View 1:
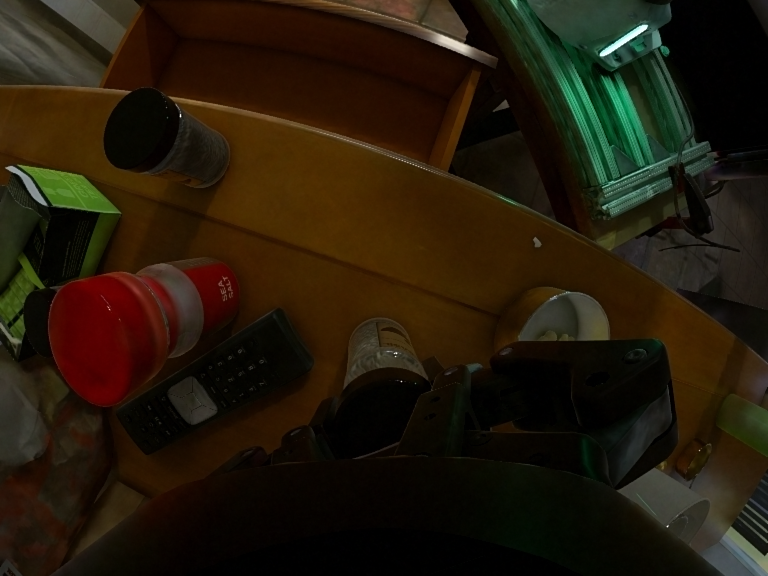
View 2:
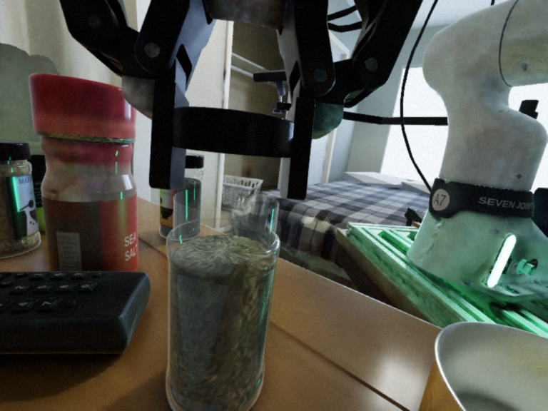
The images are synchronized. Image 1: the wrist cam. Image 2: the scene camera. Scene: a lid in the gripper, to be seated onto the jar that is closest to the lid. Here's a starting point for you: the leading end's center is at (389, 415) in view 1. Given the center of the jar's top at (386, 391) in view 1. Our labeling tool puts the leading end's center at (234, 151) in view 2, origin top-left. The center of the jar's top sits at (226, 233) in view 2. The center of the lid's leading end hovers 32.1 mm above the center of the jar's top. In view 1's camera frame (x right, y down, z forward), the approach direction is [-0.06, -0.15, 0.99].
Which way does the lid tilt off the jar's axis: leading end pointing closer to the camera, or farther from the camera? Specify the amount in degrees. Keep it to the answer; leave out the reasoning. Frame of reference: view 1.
1° farther
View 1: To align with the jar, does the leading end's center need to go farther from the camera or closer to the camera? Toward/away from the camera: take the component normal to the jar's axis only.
farther
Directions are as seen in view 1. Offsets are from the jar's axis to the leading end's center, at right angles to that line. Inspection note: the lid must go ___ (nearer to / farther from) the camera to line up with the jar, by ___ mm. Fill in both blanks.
Farther from, 5 mm
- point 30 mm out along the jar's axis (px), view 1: (391, 422)
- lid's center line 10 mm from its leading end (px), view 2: (235, 125)
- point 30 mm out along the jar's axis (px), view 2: (231, 157)
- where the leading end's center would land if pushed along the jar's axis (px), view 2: (228, 229)
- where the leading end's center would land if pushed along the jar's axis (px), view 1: (384, 383)
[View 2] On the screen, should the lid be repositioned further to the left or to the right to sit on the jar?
It should be repositioned further to the left.
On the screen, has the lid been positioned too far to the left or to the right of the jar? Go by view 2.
It has been positioned too far to the right.
